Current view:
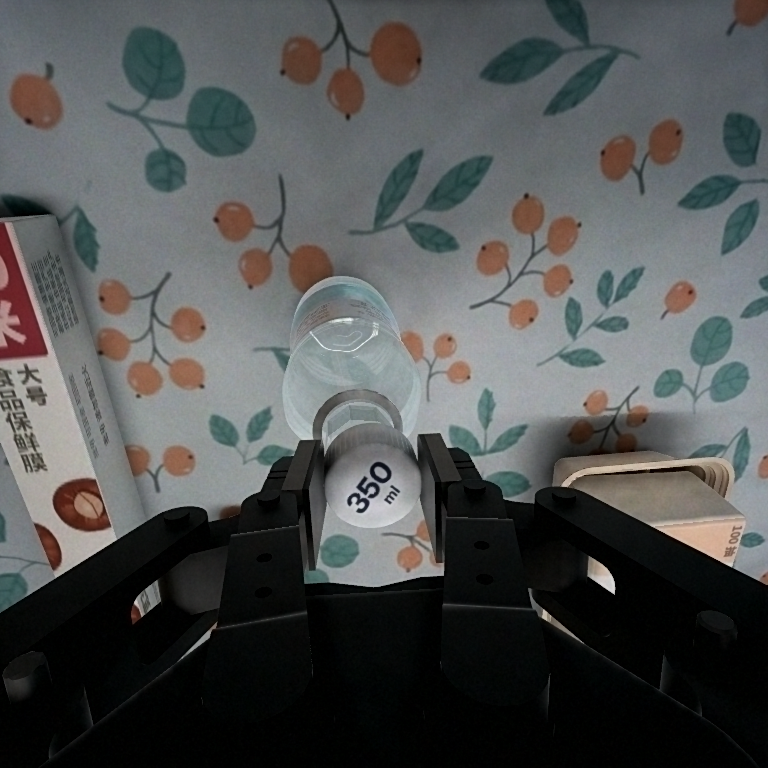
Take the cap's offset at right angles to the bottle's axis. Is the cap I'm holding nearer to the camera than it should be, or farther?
It's farther than it should be.
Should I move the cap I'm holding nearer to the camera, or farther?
I should move it nearer.
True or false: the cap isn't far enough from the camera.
False
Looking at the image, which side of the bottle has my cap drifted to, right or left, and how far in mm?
Right, 2.4 mm
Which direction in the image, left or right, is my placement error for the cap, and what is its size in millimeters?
Right, 2.4 mm
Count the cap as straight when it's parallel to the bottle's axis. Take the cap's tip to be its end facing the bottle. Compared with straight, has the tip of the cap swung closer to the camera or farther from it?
farther
